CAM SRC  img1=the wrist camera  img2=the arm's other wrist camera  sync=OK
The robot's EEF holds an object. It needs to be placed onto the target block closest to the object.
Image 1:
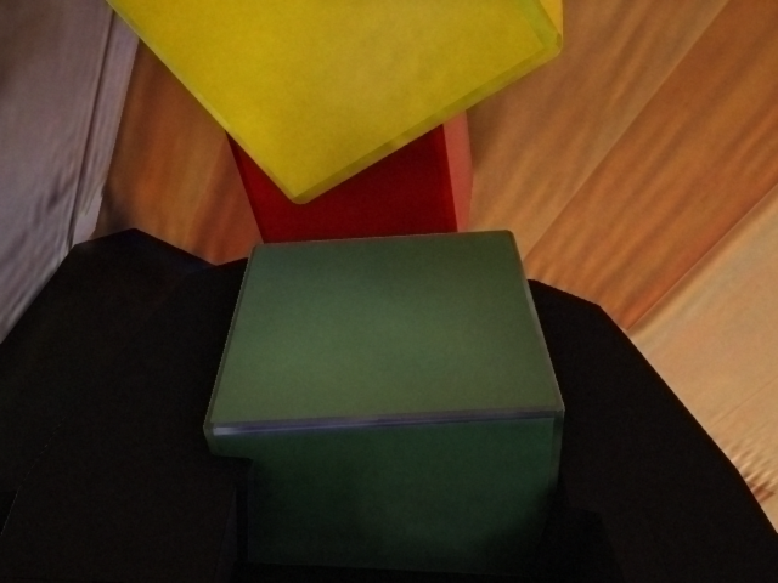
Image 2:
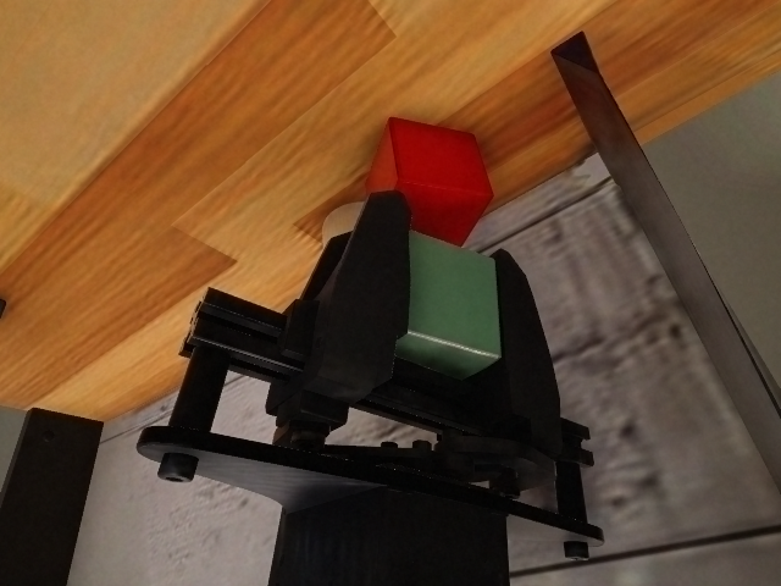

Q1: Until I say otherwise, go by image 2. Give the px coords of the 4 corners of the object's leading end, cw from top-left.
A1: [391, 221], [496, 258], [441, 310], [350, 283]
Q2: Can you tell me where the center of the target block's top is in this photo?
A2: [430, 223]
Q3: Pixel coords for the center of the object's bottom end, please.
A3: [419, 271]
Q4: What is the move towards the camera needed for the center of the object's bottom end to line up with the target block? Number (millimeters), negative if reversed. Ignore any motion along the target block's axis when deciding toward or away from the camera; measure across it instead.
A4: -7.7
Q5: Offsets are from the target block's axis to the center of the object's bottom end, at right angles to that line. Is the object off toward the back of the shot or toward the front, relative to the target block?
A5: Toward the front
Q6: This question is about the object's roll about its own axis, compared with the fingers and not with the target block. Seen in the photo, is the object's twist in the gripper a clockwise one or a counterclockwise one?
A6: It's a counterclockwise twist.
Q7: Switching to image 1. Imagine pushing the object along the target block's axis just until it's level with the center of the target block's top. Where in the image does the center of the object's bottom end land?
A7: [412, 228]
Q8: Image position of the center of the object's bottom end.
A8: [390, 336]
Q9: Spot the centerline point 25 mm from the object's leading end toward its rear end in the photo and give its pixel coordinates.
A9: [392, 503]
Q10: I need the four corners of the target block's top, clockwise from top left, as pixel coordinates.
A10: [219, 125], [438, 105], [463, 283], [276, 290]
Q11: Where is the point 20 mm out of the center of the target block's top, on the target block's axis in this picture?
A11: [318, 300]
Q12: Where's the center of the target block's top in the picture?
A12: [348, 208]
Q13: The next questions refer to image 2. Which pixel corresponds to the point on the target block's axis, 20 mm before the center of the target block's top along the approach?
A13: [441, 275]
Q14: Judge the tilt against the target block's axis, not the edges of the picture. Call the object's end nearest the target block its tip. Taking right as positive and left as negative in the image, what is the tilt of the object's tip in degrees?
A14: 10°
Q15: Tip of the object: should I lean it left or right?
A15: Left.
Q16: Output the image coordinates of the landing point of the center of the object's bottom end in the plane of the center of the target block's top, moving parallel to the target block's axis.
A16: [408, 210]
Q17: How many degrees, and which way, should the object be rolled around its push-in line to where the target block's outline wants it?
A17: 6° counterclockwise.
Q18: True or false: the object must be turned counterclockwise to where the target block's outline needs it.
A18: True
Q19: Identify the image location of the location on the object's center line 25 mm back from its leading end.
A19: [415, 355]
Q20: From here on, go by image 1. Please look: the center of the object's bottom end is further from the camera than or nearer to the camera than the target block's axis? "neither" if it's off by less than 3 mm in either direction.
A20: neither
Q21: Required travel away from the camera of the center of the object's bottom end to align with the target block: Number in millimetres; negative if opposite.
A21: -0.4
